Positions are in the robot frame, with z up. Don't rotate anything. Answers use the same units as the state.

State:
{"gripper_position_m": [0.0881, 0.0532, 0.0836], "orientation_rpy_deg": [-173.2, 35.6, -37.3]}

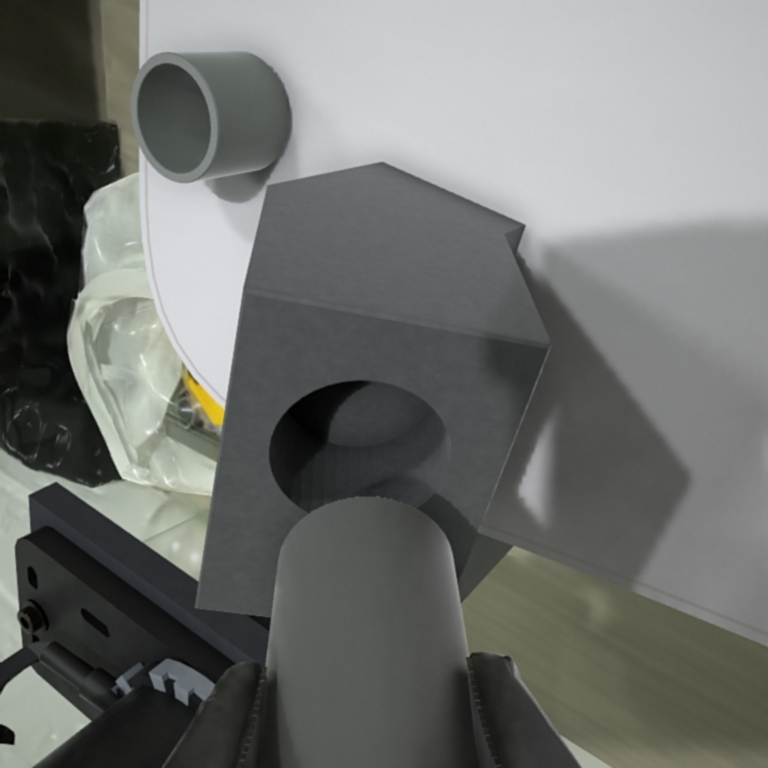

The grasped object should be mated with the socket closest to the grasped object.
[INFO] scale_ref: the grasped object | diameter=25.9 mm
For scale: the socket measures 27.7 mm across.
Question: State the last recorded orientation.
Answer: [-173.2, 35.6, -37.3]

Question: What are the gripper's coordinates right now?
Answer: [0.0881, 0.0532, 0.0836]
